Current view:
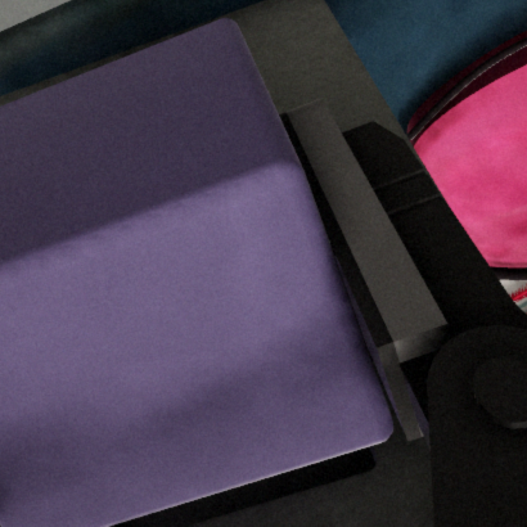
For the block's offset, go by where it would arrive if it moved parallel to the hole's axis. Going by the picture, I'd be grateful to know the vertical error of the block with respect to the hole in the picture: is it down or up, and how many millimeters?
Down, 4.4 mm

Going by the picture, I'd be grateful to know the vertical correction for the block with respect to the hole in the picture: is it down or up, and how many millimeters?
Up, 4.4 mm

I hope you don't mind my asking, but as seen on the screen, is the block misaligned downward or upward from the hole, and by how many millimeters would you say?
Downward, 4.4 mm

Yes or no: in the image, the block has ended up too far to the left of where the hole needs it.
No

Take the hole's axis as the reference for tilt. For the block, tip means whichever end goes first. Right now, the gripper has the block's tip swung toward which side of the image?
Right

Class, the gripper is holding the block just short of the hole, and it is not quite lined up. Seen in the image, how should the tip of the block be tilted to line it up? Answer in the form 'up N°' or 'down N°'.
up 19.7°

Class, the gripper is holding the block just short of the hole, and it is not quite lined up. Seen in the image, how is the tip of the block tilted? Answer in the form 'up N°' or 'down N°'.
down 19.7°
